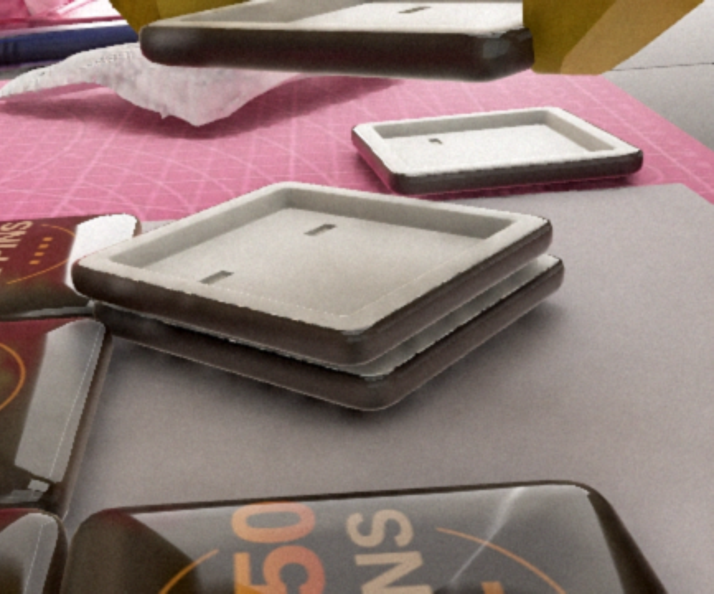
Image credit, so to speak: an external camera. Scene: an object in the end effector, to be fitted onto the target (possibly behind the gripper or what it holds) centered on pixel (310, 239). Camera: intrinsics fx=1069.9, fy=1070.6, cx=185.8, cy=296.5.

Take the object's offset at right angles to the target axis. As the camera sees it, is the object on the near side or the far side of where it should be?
the near side
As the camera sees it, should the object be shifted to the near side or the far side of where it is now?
the far side
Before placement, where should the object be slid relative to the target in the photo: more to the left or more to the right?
It should be slid more to the left.
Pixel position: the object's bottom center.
(413, 50)
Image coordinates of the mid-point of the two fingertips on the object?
(359, 65)
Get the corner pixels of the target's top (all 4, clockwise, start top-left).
(55, 263), (281, 176), (566, 215), (356, 339)
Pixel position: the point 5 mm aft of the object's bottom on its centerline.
(413, 9)
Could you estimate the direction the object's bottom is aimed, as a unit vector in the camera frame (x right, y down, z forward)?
[0.09, 0.93, 0.35]
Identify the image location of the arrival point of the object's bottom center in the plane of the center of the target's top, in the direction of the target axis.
(415, 247)
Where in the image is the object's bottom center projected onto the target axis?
(301, 51)
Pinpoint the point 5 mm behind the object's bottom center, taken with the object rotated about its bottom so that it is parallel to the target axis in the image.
(413, 9)
